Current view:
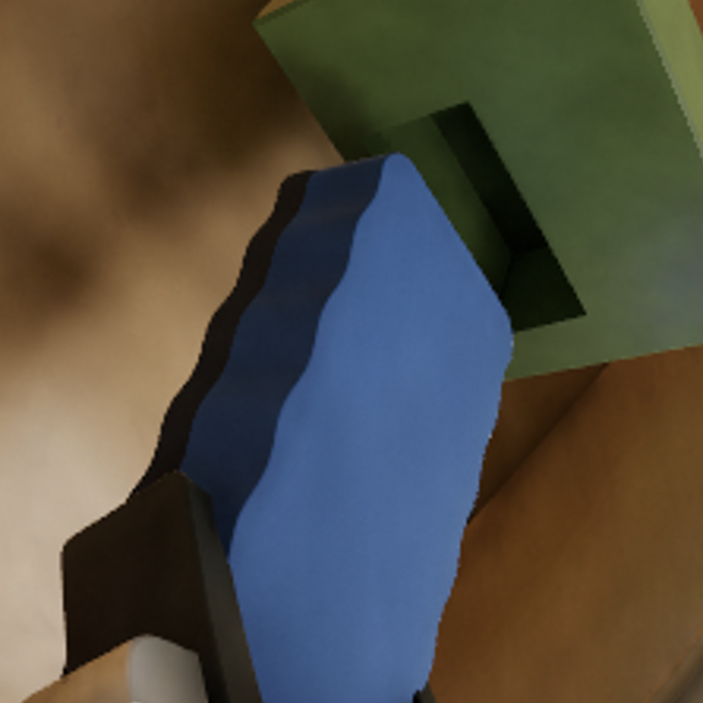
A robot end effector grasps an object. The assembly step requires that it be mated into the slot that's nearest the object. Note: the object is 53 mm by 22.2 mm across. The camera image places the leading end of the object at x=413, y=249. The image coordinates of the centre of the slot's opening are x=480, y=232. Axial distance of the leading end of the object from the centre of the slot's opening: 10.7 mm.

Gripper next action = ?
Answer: Swing the object's tail end 7 degrees to the near side, pivoting on its leading end. Turn it 4 degrees counterclockwise, as seen from its tail end. Shift the object 10.7 mm right. Then guide it straight in.
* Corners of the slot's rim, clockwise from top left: x=359, y=138, x=468, y=100, x=589, y=317, x=489, y=338
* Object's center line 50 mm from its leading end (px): x=327, y=486
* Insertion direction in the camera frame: [0.21, -0.69, 0.69]
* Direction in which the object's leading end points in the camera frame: [0.23, -0.77, 0.59]
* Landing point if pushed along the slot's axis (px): x=427, y=214
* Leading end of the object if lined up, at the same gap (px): x=468, y=268
